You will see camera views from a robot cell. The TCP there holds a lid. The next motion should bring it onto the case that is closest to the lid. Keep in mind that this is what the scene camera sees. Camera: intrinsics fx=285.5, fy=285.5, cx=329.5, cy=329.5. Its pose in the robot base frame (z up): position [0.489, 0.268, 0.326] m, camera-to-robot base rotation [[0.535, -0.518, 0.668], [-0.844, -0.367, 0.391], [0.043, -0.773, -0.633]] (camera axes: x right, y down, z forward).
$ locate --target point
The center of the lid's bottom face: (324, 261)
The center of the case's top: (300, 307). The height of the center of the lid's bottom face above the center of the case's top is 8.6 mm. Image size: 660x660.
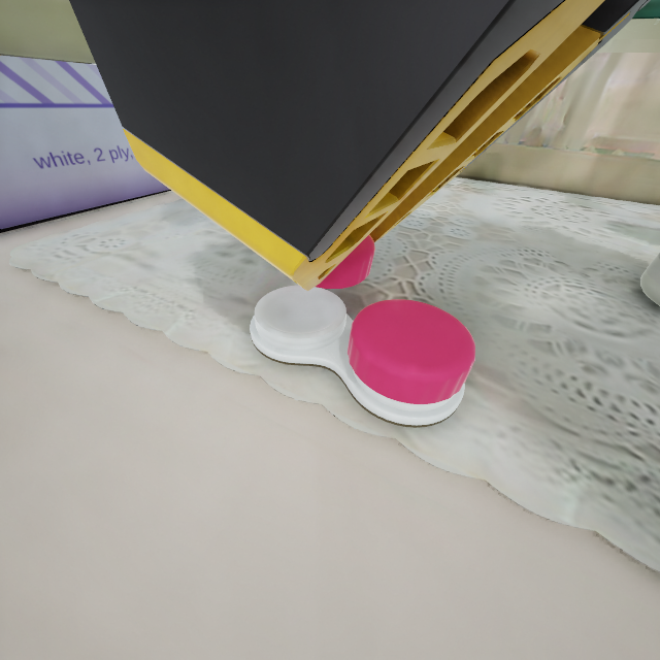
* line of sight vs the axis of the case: 55°
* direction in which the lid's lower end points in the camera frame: [-0.14, 0.71, 0.69]
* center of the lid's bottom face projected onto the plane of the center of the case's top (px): (323, 285)
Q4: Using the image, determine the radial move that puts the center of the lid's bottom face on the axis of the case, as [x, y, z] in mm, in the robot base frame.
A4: [-14.0, -1.5, 0.0]
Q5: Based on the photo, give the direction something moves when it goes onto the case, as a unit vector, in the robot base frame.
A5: [0.00, 0.00, -1.00]
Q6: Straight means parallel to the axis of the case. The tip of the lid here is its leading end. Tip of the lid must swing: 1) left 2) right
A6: 2
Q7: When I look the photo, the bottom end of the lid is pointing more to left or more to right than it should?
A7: left
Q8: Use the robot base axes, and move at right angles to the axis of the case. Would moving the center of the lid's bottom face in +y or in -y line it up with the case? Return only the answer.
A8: -y
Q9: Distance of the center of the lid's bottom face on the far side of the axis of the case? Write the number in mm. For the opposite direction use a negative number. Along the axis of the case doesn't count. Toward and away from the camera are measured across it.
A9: +12
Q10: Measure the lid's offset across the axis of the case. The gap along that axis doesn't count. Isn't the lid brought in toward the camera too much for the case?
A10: No
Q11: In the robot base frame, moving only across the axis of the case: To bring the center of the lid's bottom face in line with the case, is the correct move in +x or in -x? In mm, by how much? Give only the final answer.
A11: 14 mm -x
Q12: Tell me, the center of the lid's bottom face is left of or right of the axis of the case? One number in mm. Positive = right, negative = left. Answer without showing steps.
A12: +7
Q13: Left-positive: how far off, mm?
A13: -7 mm
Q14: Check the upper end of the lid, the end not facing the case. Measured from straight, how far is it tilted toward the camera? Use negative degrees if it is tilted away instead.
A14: 5°
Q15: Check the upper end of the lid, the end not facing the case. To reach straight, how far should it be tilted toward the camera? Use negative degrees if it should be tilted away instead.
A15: -5°
